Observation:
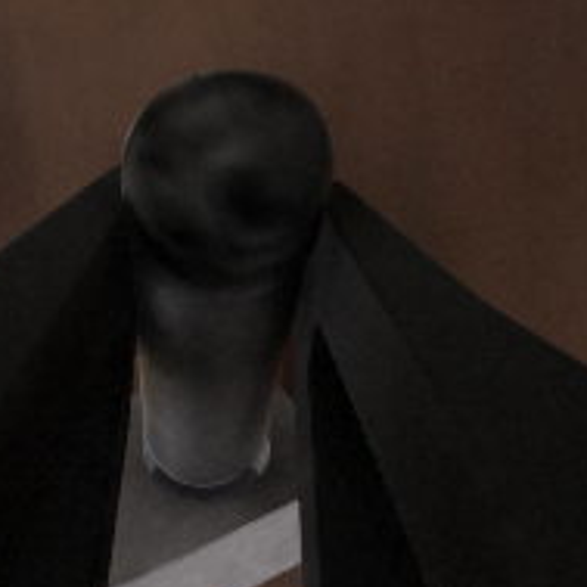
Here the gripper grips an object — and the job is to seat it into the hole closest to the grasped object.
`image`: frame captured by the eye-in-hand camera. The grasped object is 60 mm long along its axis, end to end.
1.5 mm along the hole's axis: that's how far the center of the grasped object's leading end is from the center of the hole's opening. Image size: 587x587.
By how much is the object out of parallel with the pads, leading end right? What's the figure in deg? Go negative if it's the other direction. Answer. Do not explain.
0
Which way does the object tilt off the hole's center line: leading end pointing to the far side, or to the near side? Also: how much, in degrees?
Far side, 13 deg
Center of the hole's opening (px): (206, 447)
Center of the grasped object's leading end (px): (202, 441)
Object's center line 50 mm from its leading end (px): (218, 205)
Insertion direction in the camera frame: [-0.08, 0.77, 0.64]
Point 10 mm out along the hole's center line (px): (208, 401)
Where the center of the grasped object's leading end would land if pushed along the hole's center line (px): (202, 447)
